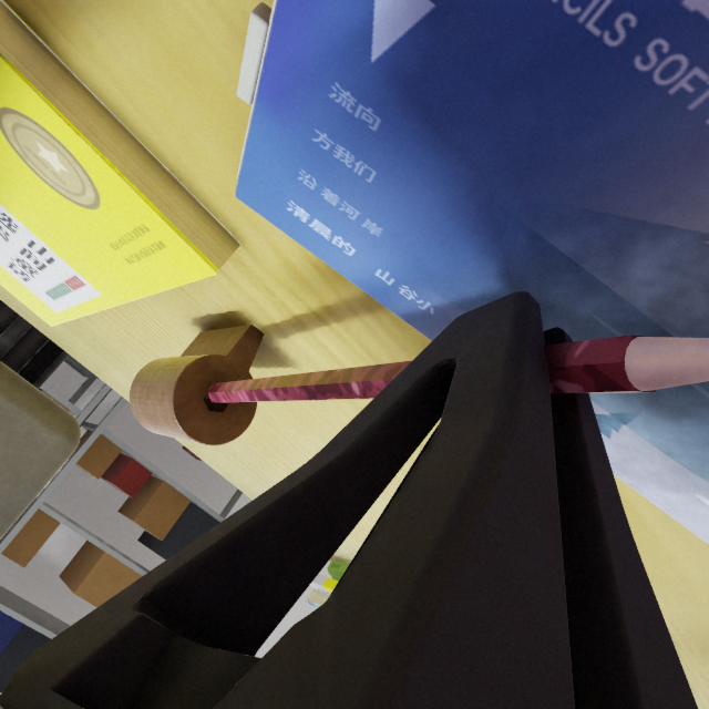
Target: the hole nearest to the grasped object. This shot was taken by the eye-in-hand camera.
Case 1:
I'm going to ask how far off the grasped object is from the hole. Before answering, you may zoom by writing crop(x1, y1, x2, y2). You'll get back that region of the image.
crop(170, 310, 290, 430)
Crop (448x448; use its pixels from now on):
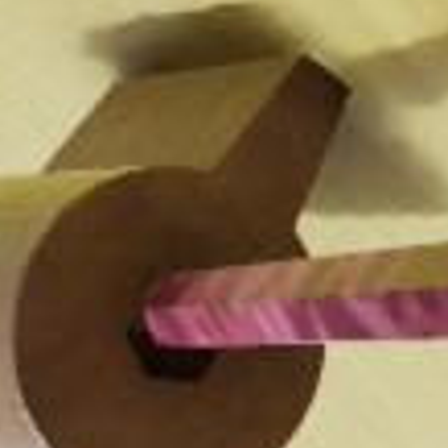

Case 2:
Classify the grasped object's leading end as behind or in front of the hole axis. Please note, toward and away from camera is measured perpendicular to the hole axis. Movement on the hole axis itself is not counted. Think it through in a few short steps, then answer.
Leading end at [179, 310], hole at [176, 335]
Gap along the axis ≈ 3.1 mm
Pushed straight in, it lands at [166, 310]
Its miss has a component of 12.0 px toward the viewer
Scale that way ≈ 10.31 px/mm
Offset = 12.0 / 10.31 = 1.2 mm
Answer: in front

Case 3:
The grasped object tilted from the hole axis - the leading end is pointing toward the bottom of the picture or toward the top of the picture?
down

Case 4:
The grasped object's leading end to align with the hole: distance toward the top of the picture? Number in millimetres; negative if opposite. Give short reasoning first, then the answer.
Leading end at [179, 310], hole at [176, 335]
Gap along the axis ≈ 3.1 mm
Pushed straight in, it lands at [166, 310]
Its miss has a component of 24.6 px toward the top of the picture
Scale that way ≈ 11.09 px/mm
Offset = 24.6 / 11.09 = 2.2 mm
Answer: -2.2

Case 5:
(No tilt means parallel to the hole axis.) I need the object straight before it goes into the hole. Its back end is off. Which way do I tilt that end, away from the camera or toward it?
Away from the camera.

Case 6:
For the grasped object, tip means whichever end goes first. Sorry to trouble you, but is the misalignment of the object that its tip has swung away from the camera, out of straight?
Yes

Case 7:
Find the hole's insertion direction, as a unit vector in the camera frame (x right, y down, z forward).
[-0.57, 0.03, 0.82]

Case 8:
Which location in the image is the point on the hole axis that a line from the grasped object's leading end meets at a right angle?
[189, 336]
